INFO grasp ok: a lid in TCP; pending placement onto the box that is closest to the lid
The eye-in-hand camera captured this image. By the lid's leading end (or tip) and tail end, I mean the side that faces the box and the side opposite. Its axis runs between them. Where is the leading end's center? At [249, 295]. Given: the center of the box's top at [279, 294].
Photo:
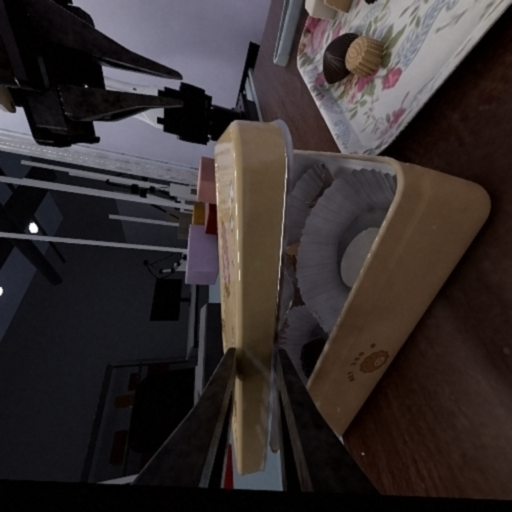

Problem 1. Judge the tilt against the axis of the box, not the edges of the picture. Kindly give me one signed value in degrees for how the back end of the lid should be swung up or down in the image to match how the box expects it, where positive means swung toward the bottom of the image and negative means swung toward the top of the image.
-7°
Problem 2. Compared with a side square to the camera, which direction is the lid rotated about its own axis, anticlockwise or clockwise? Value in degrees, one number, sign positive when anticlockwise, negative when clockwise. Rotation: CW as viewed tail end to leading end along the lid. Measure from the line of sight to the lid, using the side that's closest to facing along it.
-34
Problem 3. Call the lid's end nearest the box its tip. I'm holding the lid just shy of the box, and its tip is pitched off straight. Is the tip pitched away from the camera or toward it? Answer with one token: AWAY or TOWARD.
TOWARD
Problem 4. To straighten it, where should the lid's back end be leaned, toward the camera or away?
It should be leaned toward the camera.
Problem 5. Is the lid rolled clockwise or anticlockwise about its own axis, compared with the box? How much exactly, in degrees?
3° anticlockwise
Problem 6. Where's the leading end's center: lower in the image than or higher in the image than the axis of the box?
lower
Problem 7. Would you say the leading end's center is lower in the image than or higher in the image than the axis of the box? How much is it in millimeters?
1.2 mm lower
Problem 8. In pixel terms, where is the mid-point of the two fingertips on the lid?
[256, 357]
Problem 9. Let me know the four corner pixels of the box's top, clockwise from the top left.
[285, 148], [418, 157], [272, 463], [240, 333]
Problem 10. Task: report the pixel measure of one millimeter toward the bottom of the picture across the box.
1.4
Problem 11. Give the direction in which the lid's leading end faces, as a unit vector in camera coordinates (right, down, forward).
[0.98, -0.06, 0.21]
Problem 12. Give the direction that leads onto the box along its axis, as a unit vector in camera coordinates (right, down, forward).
[0.95, 0.08, 0.32]
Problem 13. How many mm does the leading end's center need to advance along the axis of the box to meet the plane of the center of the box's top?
21.5 mm
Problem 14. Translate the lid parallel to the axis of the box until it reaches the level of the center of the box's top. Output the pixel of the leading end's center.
[278, 296]
